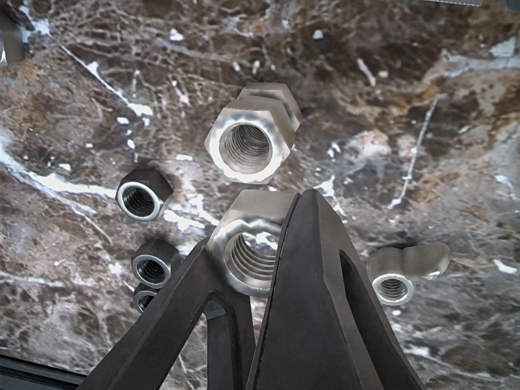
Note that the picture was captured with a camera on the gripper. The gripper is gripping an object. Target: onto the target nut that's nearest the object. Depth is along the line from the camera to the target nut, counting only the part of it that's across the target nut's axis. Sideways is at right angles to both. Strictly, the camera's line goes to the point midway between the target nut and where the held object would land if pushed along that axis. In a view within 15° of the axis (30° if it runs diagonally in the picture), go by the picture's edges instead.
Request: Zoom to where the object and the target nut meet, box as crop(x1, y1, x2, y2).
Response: crop(110, 20, 400, 310)
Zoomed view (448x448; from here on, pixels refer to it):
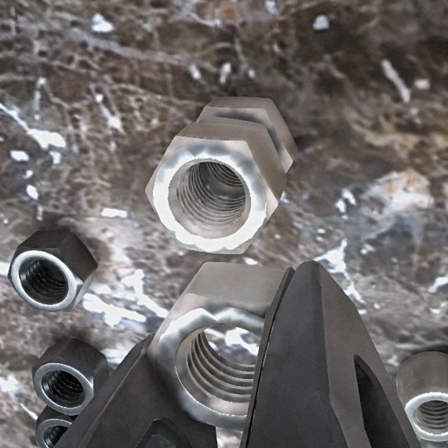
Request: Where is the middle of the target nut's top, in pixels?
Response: [208, 199]
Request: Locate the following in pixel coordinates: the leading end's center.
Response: [245, 326]
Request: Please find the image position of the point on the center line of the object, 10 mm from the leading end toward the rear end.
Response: [232, 361]
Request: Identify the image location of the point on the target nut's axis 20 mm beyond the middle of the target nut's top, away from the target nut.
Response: [178, 243]
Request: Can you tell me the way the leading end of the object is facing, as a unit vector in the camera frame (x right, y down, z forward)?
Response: [0.22, -0.46, 0.86]
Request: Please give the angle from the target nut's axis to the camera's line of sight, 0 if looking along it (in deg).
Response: 26°
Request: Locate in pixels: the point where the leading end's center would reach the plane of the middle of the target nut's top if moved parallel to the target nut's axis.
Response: [268, 261]
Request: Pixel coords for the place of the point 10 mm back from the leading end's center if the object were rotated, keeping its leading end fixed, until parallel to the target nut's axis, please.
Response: [233, 362]
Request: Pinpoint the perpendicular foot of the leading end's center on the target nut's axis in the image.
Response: [171, 253]
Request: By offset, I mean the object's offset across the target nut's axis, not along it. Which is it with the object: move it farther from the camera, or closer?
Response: Move it closer to the camera, 6 mm.
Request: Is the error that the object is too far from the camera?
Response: Yes
